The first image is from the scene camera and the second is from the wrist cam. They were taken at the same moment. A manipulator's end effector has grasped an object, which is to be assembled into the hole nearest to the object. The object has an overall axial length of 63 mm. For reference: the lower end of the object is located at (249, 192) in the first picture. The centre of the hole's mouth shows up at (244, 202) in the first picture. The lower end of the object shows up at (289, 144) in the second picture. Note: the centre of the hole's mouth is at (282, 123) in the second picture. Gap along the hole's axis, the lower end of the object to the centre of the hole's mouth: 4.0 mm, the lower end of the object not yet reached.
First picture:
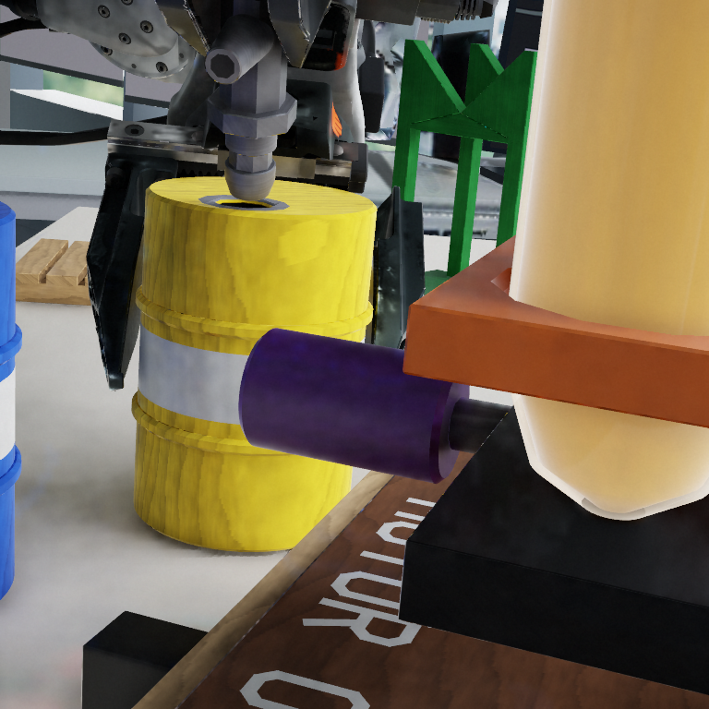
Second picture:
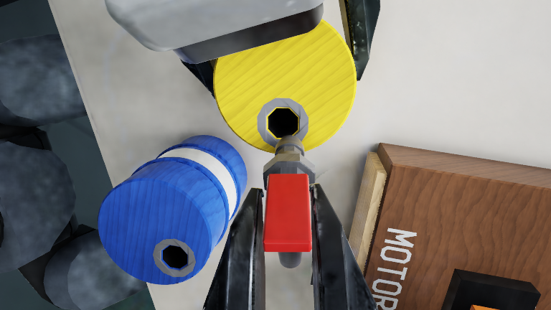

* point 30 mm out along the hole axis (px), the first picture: (251, 79)
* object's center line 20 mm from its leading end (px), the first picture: (252, 115)
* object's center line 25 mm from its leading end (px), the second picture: (289, 183)
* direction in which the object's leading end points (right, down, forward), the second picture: [0.04, -0.60, 0.80]
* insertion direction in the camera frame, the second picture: [0.13, -0.29, 0.95]
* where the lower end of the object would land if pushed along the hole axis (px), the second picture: (290, 141)
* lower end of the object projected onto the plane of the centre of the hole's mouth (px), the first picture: (248, 208)
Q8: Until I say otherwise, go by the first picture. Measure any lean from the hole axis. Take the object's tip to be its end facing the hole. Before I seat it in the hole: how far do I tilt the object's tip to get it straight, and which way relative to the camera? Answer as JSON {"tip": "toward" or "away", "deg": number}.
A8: {"tip": "toward", "deg": 20.5}
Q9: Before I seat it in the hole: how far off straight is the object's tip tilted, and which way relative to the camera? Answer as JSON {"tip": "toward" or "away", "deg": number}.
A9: {"tip": "away", "deg": 20.5}
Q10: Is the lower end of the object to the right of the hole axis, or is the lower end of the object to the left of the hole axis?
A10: right
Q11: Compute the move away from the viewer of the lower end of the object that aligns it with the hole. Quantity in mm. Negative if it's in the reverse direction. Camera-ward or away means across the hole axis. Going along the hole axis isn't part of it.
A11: +8
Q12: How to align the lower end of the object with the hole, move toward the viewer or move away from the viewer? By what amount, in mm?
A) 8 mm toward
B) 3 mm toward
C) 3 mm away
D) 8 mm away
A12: D
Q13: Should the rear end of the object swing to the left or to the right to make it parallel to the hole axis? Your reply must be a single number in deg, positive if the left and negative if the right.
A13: -1.2
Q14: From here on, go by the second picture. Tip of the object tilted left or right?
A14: Left
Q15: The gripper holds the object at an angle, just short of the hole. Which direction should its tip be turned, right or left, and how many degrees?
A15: Right, 4.6 degrees
